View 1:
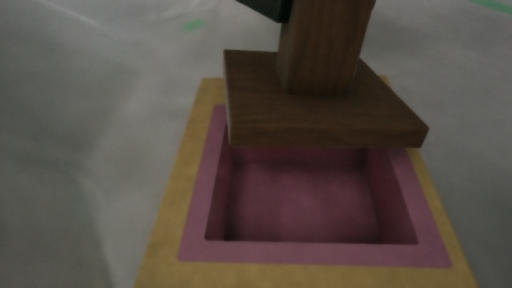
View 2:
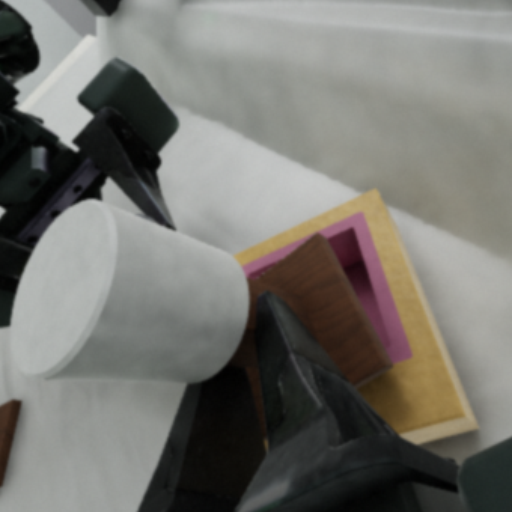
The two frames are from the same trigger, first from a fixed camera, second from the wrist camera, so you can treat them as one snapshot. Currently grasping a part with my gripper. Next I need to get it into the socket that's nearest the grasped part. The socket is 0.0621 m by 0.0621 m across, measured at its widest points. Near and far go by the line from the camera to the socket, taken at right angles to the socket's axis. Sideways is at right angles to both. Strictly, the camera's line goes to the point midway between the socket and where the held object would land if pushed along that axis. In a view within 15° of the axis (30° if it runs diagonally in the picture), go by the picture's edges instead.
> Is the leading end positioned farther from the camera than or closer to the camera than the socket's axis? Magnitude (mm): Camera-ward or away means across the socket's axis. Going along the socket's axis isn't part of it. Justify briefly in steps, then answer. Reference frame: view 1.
View 1: leading end at (306, 101), socket at (303, 165)
View 2: leading end at (298, 334), socket at (309, 304)
Let g be the gap along the axis, d the offset away from view 1's camera, and s the offset to the right in view 1
s ≈ -0.6 mm
In view 1 it looks 23.6 mm out along the axis: 0.7 g + 0.72 d = 23.6
In view 2 it looks -4.0 mm out along the axis: 0.57 g - 0.62 d + 0.54 s = -4.0
Solving: g = 14.2 mm, d = 19.0 mm
=> 19.0 mm farther

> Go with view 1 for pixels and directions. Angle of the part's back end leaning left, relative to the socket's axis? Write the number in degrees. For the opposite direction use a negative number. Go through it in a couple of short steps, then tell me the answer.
Leading end at (306, 101)
30 mm back along its center line: (322, 18)
If it were straight, that would be at (311, 22)
The difference has a component of 11.2 px right
At about 3.21 px/mm, that's 11.2 / 3.21 = 3.5 mm
Its back end leans asin(3.5 / 30) = 7° that way, so its leading end points left
=> -7

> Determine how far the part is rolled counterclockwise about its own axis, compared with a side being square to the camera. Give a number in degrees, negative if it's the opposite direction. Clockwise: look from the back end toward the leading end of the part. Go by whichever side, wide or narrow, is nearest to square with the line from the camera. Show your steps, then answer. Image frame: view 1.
Across its leading end, its midline runs from (225, 99) to (382, 103)
Square to the camera, that would run from (228, 87) to (389, 116)
So it's rolled about 19° counterclockwise
=> 19

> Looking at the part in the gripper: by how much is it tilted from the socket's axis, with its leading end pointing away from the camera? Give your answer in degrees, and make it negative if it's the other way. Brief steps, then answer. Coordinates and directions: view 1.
If it were straight, the part would be seen about 55° from end-on
It's seen about 64° from end-on
Its back end leans 64 - 55 = 9° farther from the camera, so its leading end points closer to the camera
=> -9

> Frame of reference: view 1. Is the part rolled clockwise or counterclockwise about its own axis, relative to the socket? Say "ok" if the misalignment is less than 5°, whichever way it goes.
Counterclockwise
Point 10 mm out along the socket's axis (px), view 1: (305, 144)
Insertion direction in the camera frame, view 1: [0.05, 0.74, 0.67]
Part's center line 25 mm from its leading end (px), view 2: (260, 325)
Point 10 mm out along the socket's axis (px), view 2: (299, 296)
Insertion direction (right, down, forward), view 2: [0.47, 0.47, 0.75]
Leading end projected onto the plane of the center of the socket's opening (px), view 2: (314, 343)
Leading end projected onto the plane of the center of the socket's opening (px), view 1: (304, 131)

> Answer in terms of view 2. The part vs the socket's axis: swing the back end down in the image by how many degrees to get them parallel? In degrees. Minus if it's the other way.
-11

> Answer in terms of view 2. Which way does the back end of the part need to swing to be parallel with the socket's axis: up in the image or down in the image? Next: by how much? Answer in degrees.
11° up
